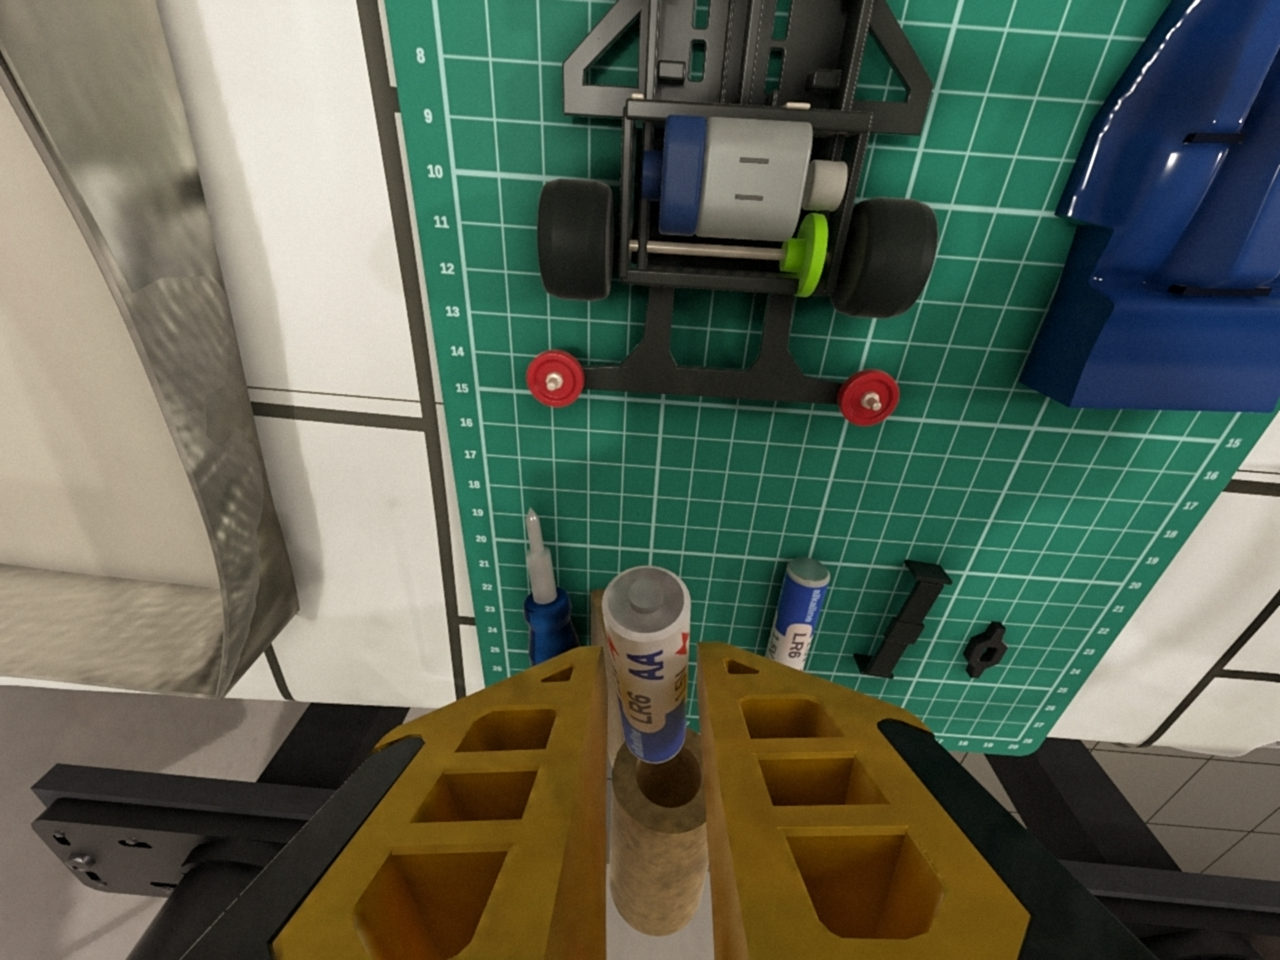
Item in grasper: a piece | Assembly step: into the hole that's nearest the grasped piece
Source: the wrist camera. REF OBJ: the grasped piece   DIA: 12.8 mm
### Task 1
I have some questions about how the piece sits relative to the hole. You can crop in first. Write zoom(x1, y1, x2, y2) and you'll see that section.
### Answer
zoom(520, 540, 890, 910)
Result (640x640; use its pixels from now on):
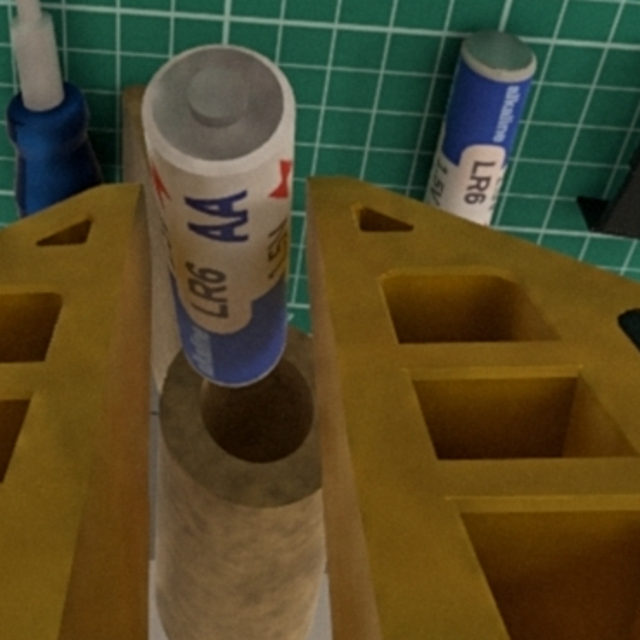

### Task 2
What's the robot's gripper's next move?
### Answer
Swing the piece's tail end 3.1° right and 14.4° away from the camera, pivoting on its leading end. Shift the piece 3.8 mm right and 1.6 mm away from the camera. Then push it straight in.

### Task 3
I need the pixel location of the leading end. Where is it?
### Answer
[233, 332]

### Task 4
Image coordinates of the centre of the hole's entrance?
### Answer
[256, 402]

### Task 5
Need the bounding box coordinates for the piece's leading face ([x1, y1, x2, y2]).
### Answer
[180, 279, 285, 389]

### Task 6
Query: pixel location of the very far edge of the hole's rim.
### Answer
[261, 349]

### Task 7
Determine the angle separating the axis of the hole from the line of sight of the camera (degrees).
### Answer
31.0°

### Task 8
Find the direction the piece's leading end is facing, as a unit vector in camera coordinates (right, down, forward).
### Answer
[0.05, 0.73, 0.68]

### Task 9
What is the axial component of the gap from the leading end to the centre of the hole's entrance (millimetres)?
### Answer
16.2 mm

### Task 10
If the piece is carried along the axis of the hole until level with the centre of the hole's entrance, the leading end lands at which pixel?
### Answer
[226, 409]
